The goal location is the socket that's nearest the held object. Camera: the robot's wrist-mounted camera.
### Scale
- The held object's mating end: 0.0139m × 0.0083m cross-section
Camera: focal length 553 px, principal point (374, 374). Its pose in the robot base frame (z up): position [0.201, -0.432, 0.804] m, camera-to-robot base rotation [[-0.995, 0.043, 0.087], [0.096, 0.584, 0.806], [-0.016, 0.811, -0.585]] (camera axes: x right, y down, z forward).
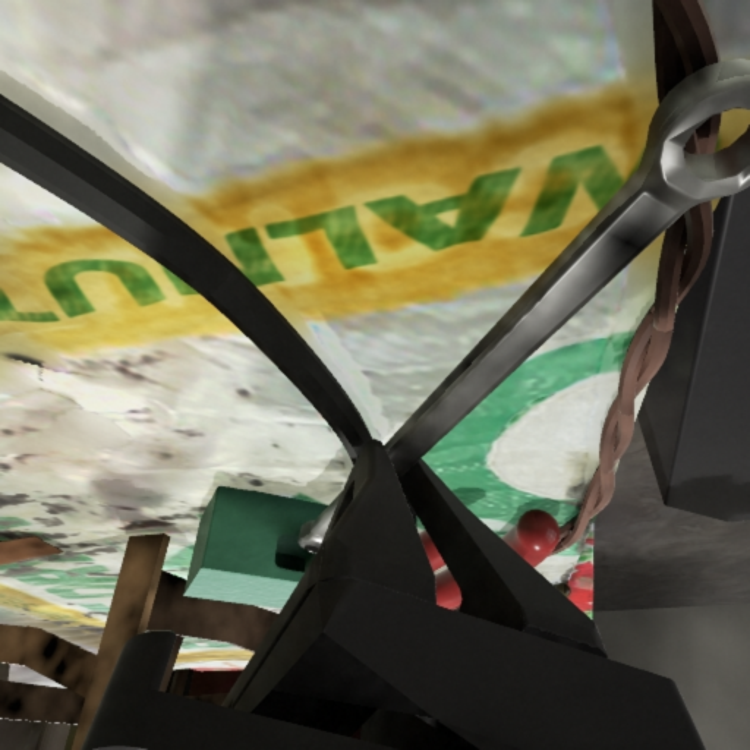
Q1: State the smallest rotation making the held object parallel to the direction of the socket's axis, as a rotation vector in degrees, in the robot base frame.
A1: [-1, 1, 0]

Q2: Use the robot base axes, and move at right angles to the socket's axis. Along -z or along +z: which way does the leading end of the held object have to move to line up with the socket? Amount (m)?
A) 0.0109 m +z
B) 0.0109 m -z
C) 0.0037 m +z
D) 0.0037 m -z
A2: C

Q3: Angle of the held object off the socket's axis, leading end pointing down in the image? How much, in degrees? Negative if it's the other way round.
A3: 1

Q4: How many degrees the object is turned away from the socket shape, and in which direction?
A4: 10° clockwise

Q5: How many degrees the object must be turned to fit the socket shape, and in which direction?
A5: 10° counterclockwise

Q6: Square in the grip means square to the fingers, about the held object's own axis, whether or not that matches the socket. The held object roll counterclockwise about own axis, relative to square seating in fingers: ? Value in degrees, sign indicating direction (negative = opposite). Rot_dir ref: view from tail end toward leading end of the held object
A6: -1

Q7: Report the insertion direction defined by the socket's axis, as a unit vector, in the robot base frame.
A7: [0.49, 0.87, 0.00]

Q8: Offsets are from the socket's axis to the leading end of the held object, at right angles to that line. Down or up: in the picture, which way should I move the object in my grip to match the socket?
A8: down

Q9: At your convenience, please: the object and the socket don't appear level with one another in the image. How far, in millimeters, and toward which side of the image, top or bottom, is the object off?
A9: Toward the top, 3.7 mm
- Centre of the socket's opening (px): (300, 553)
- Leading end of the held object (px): (311, 543)
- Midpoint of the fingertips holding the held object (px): (385, 461)
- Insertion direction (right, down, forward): [-0.41, 0.53, 0.74]
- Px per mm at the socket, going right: 2.5
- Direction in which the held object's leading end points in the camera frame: [-0.41, 0.54, 0.73]
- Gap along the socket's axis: 0.0026 m
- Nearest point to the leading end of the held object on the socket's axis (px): (302, 551)
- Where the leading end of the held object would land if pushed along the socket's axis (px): (309, 545)
